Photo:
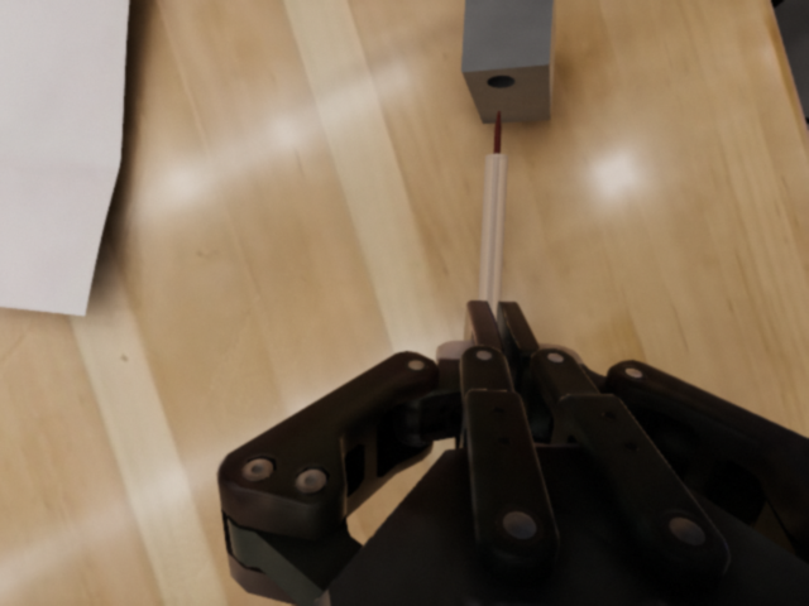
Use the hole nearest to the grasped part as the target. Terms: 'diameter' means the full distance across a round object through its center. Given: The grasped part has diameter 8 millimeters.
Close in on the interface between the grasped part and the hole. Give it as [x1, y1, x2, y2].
[420, 60, 560, 200]
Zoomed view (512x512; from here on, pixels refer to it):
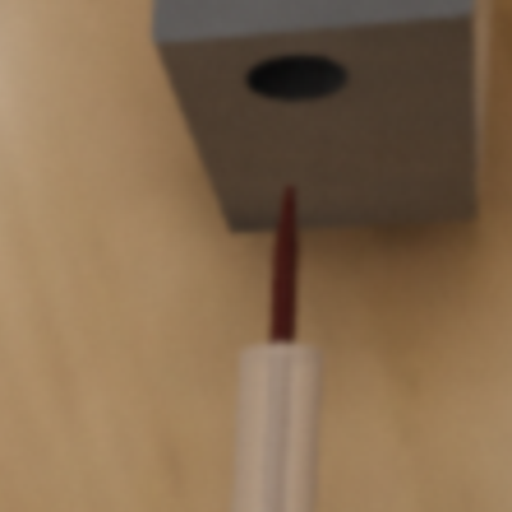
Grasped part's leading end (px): (289, 187)
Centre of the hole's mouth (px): (297, 78)
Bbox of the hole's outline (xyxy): [246, 55, 348, 100]
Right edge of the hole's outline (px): (348, 77)
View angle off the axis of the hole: 66.0°
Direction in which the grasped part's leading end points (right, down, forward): [0.05, -1.00, -0.02]
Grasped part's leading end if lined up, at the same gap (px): (291, 181)
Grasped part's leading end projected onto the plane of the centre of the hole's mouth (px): (295, 85)
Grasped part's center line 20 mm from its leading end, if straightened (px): (277, 396)
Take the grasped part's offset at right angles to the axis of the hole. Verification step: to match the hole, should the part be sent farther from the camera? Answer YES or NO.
NO
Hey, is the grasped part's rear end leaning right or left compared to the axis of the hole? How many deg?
0.5° right
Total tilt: 0.6°
